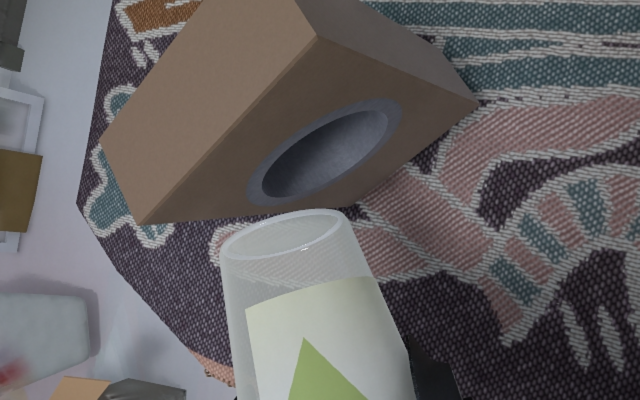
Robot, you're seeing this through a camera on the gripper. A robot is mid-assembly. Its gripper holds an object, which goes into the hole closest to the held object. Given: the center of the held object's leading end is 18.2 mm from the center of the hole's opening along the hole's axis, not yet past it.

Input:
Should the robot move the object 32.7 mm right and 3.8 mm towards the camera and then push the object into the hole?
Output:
Not yet. Swing the object's back end 11° right and 3° away from the camera, pivoting on its leading end. Then make that move, and guide it straight in.
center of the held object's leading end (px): (281, 233)
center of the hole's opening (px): (326, 157)
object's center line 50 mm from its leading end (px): (316, 350)
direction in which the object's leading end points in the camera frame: [-0.30, -0.89, 0.34]
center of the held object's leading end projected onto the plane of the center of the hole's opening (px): (261, 197)
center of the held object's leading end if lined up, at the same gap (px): (347, 192)
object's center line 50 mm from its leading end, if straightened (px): (339, 340)
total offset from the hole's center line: 32.9 mm
